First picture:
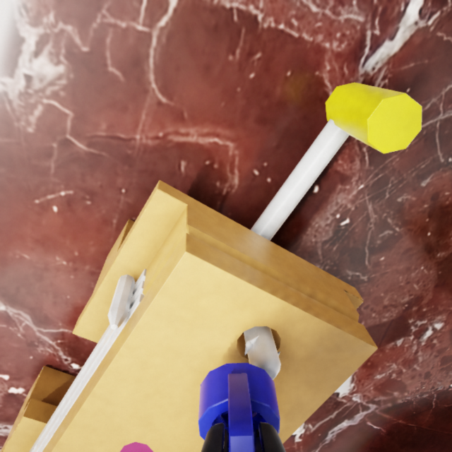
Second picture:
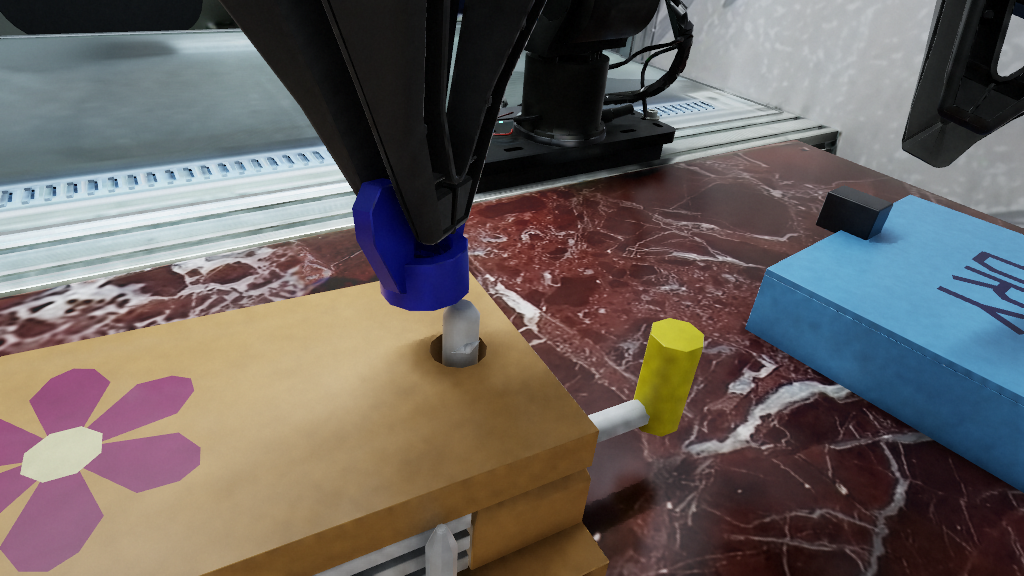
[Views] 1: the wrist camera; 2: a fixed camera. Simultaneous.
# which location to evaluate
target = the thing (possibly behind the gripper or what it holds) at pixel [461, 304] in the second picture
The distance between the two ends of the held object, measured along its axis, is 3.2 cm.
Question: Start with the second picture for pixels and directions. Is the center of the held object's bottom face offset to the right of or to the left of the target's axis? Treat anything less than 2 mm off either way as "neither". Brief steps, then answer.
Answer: Leading end at x=426, y=288, target at x=461, y=304
Gap along the axis ≈ 2.1 mm
Pushed straight on, it lands at x=426, y=296
Its miss has a component of 35.8 px left
Scale that way ≈ 4.11 px/mm
Offset = 35.8 / 4.11 = 8.7 mm
Answer: left

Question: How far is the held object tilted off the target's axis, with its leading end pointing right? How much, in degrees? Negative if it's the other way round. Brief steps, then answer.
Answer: Leading end at x=426, y=288
10 mm back along its center line: x=423, y=252
If it were straight, that would be at x=425, y=253
The difference has a component of 2.5 px left
At about 4.29 px/mm, that's 2.5 / 4.29 = 0.6 mm
Its tail end leans asin(0.6 / 10) = 3° that way, so its leading end points right
Answer: 3

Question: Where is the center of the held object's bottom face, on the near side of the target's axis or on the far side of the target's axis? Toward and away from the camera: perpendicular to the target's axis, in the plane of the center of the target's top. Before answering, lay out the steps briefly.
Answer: The second picture: leading end at x=426, y=288, target at x=461, y=304
The first picture: leading end at x=237, y=388, target at x=267, y=375
Let g be the gap along the axis, d the offset away from the second picture's camera, and s the offset to the right in the second picture
s ≈ -8.7 mm
In the second picture it looks 3.6 mm out along the axis: 0.82 g + 0.58 d + 0.02 s = 3.6
In the first picture it looks 1.7 mm out along the axis: 0.75 g - 0.61 d - 0.25 s = 1.7
Solving: g = 2.2 mm, d = 3.4 mm
Answer: far side

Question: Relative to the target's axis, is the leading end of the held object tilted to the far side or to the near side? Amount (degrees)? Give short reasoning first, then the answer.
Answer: Leading end at x=426, y=288
10 mm back along its center line: x=423, y=252
If it were straight, that would be at x=425, y=253
The difference has a component of 1.0 px to the far side
At about 2.15 px/mm, that's 1.0 / 2.15 = 0.5 mm
Its tail end leans asin(0.5 / 10) = 3° that way, so its leading end points to the near side
Answer: 3 degrees to the near side
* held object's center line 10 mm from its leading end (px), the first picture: x=238, y=419
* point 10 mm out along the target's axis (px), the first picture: x=274, y=404
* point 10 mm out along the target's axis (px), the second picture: x=462, y=269
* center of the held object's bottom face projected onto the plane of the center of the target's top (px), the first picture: x=236, y=382

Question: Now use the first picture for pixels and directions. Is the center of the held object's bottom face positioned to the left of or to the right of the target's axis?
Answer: left
